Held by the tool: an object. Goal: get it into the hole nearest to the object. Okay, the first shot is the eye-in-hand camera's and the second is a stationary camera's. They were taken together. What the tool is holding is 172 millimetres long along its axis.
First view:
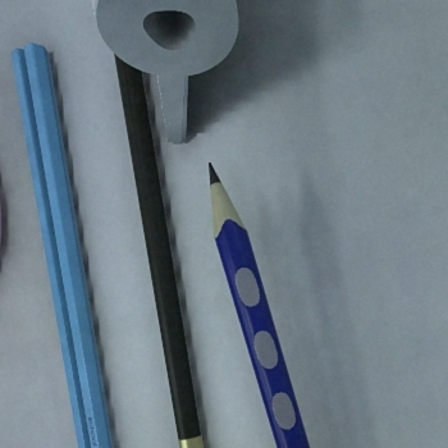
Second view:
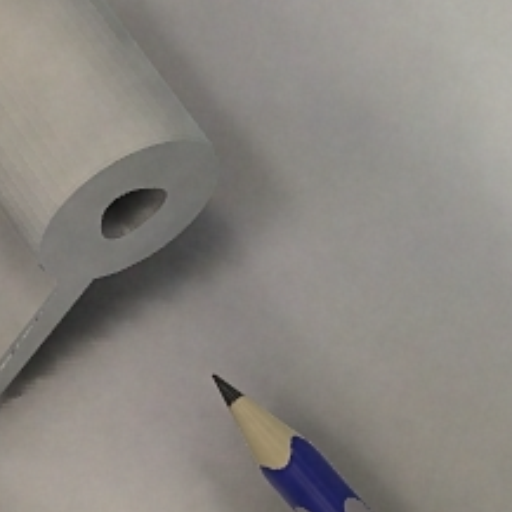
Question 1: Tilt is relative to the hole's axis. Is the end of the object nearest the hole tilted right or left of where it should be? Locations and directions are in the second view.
left
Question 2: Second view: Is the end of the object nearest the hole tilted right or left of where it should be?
left
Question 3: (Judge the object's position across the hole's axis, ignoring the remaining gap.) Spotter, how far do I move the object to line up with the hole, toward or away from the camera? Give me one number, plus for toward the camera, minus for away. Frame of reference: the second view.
+7.9 mm
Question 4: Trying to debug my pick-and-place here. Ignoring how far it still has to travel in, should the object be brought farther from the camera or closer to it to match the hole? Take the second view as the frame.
Closer
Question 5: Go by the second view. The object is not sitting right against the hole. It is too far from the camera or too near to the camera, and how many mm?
Too far from the camera, by 7.9 mm.
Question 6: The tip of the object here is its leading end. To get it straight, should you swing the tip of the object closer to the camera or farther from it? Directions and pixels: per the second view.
farther
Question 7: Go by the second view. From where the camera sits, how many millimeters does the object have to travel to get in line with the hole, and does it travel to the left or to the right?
3.4 mm, to the right
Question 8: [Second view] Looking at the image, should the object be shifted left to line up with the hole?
No
